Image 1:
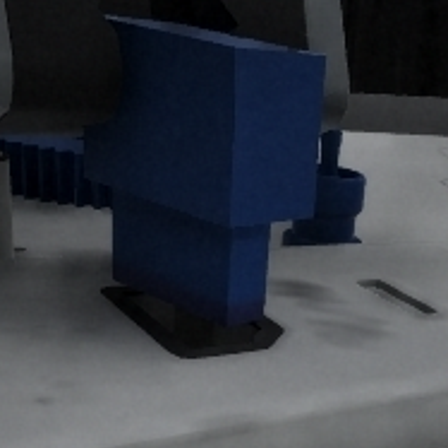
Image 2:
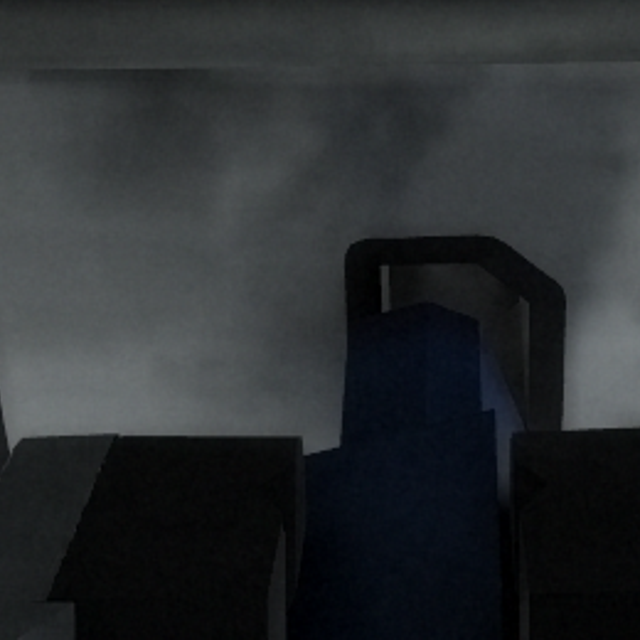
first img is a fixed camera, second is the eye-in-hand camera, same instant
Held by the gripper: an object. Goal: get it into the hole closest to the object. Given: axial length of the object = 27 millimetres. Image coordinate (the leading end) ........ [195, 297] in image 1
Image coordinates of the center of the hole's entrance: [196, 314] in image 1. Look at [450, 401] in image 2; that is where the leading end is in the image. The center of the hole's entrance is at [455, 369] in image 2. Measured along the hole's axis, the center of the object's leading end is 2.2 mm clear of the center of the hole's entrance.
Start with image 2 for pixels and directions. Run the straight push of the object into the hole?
Yes. It's lined up and straight, so guide it straight in.

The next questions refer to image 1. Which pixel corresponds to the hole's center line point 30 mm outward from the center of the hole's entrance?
[205, 24]

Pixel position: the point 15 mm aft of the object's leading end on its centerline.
[200, 158]

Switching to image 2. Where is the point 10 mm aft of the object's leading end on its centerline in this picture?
[452, 540]

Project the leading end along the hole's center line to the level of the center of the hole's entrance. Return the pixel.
[450, 374]

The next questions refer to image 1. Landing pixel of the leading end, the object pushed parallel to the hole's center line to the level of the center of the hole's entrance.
[195, 316]

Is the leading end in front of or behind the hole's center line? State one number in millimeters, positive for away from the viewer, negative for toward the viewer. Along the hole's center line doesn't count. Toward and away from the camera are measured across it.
-0.5
